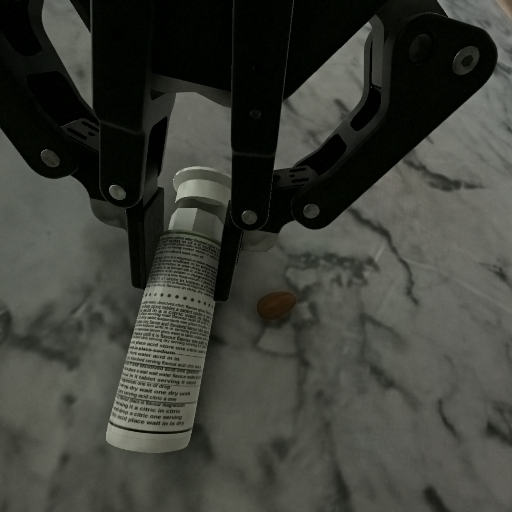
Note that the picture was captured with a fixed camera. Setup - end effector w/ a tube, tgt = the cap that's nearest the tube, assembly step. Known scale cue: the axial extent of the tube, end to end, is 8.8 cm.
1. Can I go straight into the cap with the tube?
No. Move the tube 2.7 mm to the right. Then guide it straight in.

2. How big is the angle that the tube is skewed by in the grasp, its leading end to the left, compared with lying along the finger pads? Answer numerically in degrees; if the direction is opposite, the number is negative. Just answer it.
1

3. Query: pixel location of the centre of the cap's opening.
[205, 212]

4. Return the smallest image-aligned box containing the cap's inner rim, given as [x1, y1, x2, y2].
[178, 198, 231, 224]

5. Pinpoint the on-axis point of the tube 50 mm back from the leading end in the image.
[172, 331]

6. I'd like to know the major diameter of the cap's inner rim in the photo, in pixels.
54 px

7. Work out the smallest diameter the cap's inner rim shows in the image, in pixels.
24 px

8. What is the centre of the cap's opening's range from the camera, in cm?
13.8 cm

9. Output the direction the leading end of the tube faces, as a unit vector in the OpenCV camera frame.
[0.13, -0.93, 0.35]

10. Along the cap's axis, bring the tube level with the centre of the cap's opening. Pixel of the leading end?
[199, 211]

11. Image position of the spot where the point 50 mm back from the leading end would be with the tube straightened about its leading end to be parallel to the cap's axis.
[174, 331]
